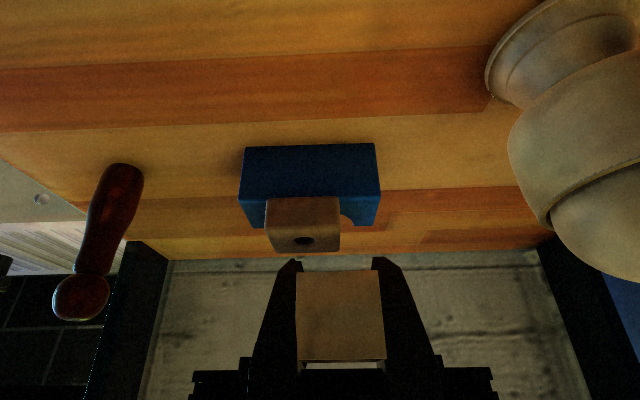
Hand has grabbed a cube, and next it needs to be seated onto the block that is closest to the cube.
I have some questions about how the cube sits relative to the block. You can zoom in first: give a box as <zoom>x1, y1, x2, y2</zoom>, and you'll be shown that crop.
<zoom>200, 160, 420, 380</zoom>
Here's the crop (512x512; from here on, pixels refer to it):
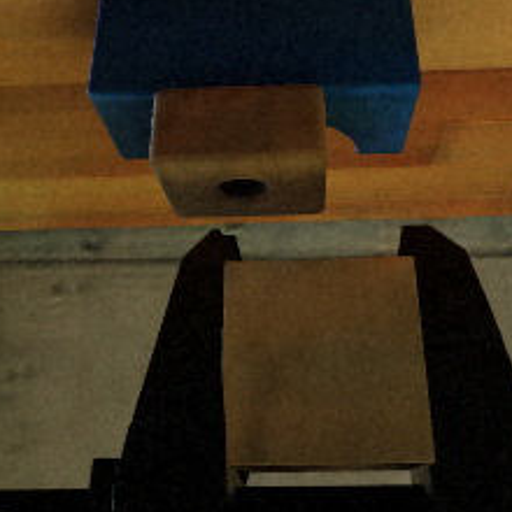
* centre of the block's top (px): (244, 191)
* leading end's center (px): (320, 282)
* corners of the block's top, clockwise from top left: (145, 161), (328, 155), (325, 216), (175, 221)
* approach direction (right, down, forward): [-0.02, -0.87, 0.49]
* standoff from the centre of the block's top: 16.5 mm
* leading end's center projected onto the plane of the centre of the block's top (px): (316, 193)
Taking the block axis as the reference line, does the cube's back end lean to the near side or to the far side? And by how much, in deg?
0.0°
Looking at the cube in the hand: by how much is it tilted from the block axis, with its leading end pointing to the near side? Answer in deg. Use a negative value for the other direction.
0.0
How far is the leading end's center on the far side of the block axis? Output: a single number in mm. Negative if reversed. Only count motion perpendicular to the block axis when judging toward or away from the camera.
1.4
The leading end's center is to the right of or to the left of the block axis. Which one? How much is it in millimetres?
right, 13.2 mm
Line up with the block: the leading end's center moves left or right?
left
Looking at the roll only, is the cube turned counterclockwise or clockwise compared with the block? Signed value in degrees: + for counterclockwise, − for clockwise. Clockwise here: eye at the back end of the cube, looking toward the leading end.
1.3
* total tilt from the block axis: 0.3°
